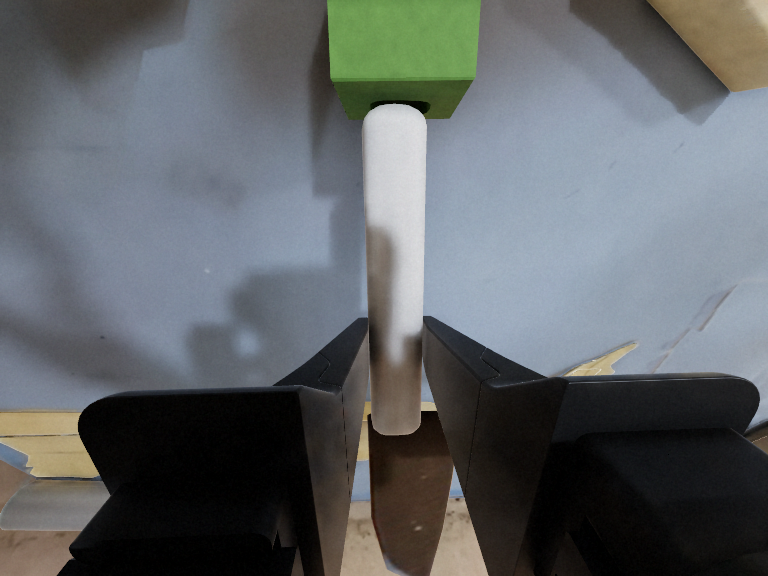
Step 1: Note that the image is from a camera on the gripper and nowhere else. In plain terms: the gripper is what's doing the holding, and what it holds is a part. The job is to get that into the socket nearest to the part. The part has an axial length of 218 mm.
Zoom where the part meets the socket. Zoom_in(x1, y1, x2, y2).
zoom_in(240, 40, 620, 420)
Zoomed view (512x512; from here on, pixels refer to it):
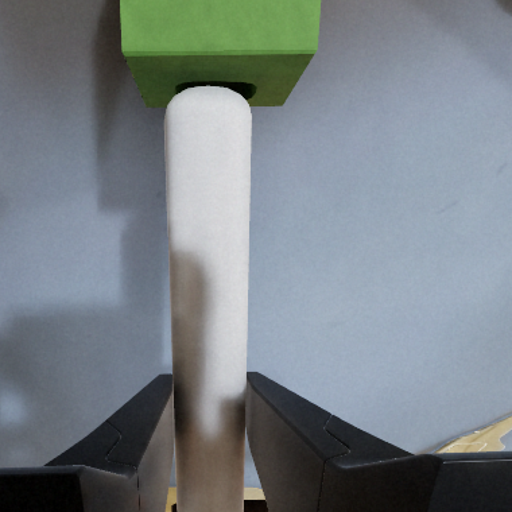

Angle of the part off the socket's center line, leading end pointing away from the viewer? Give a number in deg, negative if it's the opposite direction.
-1

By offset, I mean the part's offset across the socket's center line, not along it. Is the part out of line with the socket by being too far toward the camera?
Yes

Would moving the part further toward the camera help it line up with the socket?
No

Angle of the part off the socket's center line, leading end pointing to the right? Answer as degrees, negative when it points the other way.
-1

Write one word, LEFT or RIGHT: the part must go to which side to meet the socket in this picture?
RIGHT

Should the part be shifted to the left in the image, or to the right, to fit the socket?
It should be shifted to the right.

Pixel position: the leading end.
(207, 88)

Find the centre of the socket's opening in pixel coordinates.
(215, 92)

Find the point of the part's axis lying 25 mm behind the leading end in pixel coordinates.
(207, 204)

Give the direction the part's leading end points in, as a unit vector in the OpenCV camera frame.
[-0.01, -0.97, -0.26]

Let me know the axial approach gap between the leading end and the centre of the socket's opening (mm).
3

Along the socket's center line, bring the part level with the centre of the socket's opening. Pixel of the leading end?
(207, 74)

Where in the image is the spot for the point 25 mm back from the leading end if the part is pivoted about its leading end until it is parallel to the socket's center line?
(206, 204)
